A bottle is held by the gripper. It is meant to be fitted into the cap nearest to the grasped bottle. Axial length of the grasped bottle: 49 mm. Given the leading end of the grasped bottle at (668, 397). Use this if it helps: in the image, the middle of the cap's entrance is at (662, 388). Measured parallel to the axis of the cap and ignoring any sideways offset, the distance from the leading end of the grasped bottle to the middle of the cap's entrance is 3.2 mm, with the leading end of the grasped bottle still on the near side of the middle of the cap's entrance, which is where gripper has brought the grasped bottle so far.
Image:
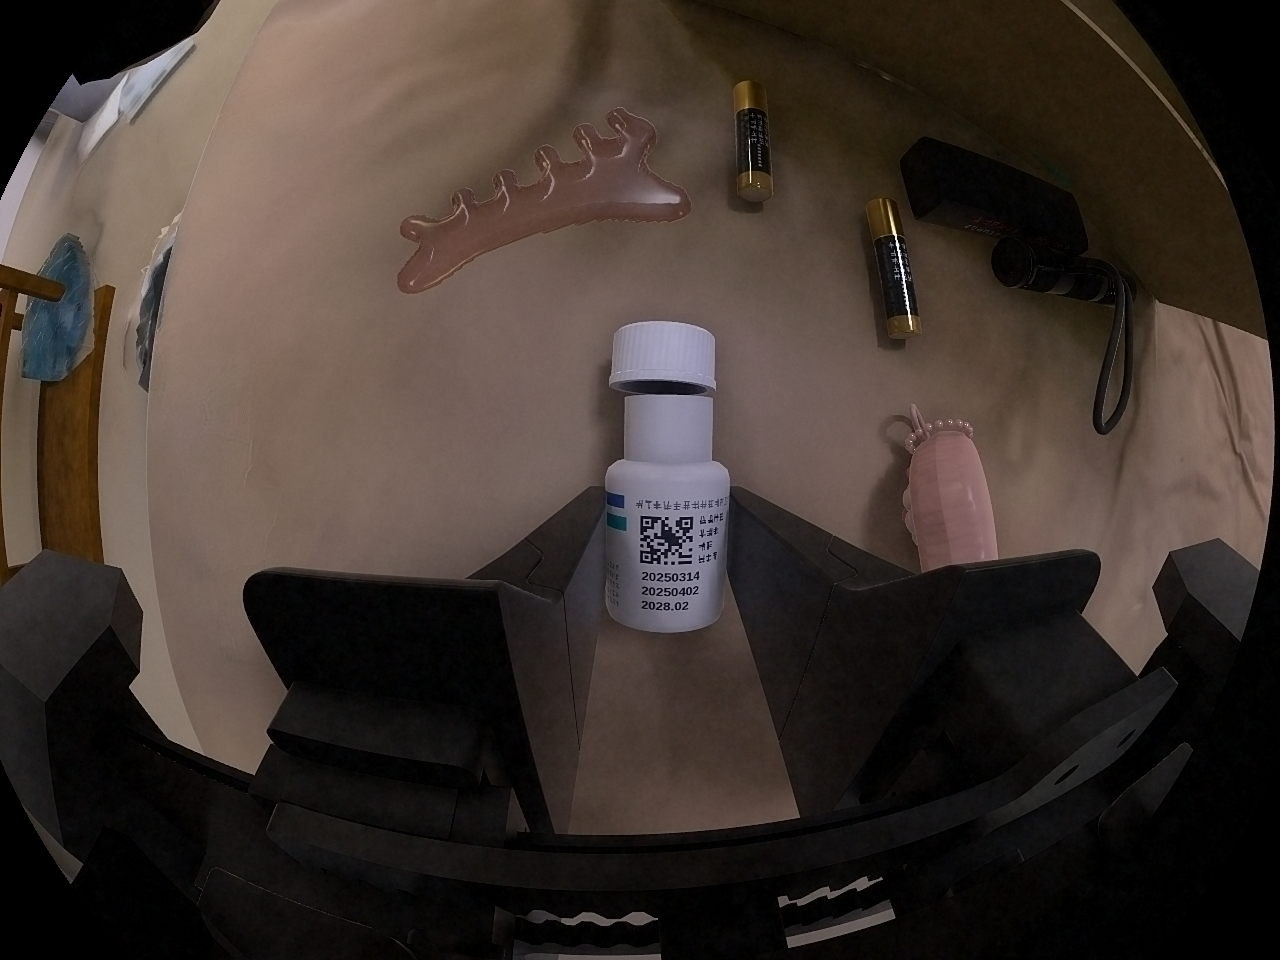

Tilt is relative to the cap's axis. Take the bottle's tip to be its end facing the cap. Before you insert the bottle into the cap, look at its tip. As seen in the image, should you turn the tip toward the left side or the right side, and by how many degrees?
The right side, 2 degrees
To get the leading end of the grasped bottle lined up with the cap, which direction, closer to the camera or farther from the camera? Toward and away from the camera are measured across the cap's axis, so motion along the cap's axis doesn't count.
Farther
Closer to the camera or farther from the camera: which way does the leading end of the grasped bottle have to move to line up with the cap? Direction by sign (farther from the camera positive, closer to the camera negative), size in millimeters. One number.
7.7
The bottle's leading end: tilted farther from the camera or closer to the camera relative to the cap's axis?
Closer
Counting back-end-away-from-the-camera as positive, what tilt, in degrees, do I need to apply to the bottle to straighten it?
-4 degrees
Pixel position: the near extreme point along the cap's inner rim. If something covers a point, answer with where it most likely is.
(662, 380)
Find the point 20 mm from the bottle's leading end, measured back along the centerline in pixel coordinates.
(667, 490)
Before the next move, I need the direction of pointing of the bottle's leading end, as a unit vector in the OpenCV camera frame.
[0.01, -0.99, -0.10]
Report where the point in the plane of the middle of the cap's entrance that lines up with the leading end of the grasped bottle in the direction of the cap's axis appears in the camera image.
(669, 383)
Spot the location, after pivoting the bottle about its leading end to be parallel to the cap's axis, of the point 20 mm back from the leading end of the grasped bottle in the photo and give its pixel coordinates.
(664, 490)
